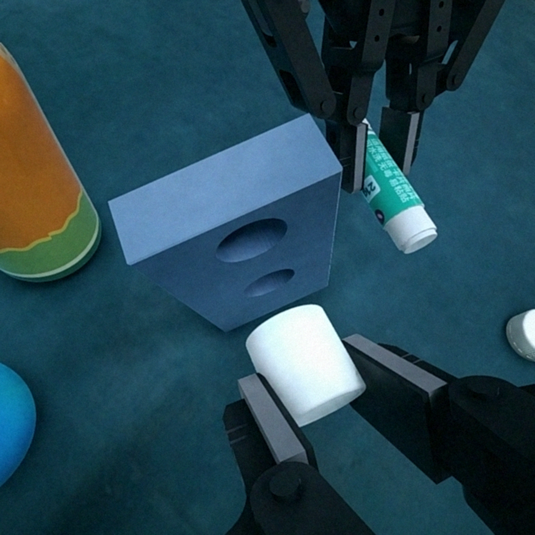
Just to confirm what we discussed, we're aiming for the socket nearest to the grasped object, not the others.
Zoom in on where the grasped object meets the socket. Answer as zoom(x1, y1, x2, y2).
zoom(120, 130, 450, 460)
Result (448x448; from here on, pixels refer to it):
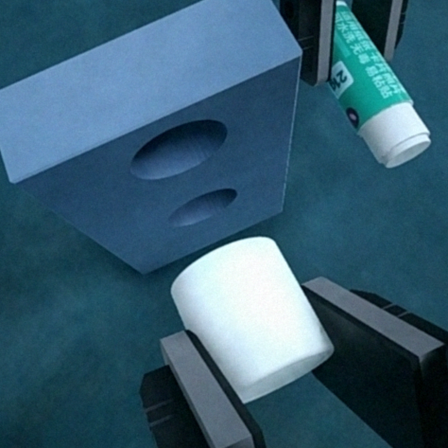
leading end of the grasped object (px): [224, 269]
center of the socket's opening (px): [179, 151]
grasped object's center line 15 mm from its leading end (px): [255, 333]
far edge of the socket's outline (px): [187, 169]
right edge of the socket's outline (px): [227, 129]
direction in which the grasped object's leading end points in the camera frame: [-0.40, -0.77, 0.50]
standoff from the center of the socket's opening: 31.9 mm
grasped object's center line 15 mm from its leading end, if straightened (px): [253, 335]
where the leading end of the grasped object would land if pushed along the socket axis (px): [169, 148]
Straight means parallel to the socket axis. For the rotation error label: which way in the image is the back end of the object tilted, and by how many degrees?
Right, 2°
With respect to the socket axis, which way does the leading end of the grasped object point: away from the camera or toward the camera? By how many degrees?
away, 10°
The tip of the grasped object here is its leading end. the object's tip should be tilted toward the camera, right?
yes
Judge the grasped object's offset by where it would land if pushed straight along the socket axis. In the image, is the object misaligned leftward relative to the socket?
Yes
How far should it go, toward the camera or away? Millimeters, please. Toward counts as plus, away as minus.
-3.8 mm
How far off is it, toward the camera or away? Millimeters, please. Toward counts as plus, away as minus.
+3.8 mm
